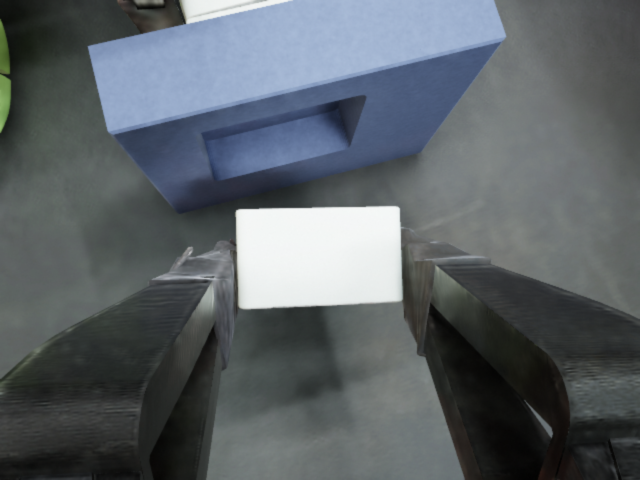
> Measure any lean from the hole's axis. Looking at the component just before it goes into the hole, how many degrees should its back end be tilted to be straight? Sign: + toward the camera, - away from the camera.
+6.0°
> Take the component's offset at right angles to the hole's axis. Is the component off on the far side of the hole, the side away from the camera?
No
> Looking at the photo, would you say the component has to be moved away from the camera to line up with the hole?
Yes
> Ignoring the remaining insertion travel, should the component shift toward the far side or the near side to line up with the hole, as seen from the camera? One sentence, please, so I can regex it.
It should shift toward the far side.
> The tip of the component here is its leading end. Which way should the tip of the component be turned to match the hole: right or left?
Left
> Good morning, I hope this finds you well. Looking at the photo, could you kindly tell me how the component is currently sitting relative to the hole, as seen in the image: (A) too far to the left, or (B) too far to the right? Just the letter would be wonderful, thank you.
B
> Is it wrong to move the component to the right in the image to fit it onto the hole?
Yes
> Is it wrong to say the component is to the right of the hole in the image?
No
